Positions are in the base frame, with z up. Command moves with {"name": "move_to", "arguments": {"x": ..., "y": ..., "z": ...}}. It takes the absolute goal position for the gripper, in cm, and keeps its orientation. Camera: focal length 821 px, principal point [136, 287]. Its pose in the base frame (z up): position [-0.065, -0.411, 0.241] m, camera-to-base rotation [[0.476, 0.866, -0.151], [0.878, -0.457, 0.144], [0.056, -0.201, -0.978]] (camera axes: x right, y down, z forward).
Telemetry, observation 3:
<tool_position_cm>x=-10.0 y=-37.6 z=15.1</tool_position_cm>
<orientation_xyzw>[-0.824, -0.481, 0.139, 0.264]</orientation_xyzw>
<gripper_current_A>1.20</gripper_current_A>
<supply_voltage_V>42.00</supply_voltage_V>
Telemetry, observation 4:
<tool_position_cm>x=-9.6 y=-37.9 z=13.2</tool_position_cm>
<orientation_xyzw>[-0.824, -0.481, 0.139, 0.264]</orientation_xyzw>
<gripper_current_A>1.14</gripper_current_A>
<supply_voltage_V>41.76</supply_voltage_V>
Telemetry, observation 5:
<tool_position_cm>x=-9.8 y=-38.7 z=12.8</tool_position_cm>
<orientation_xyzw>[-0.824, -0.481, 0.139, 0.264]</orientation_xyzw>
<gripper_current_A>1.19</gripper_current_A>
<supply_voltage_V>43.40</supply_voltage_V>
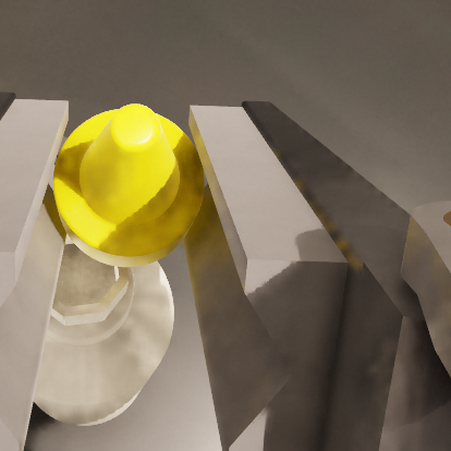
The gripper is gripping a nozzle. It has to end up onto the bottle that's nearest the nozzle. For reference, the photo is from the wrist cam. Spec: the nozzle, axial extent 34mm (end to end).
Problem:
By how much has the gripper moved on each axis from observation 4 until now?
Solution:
x=-0.2 y=-0.8 z=-0.4
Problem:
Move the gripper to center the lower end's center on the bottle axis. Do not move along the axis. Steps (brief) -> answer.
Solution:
Now at x=-9.8 y=-38.7 z=12.8
Move by x=0.4 y=-1.0 z=0.0
x: -9.8 + 0.4 = -9.4
y: -38.7 - 1.0 = -39.7
z: 12.8 + 0.0 = 12.8
Answer: {"name": "move_to", "arguments": {"x": -9.4, "y": -39.7, "z": 12.8}}
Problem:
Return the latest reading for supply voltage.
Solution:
43.40 V
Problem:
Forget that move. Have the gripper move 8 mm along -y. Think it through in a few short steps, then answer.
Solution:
Now at x=-9.8 y=-38.7 z=12.8
Move by x=0.0 y=-0.8 z=0.0
x: -9.8 + 0.0 = -9.8
y: -38.7 - 0.8 = -39.5
z: 12.8 + 0.0 = 12.8
Answer: {"name": "move_to", "arguments": {"x": -9.8, "y": -39.5, "z": 12.8}}
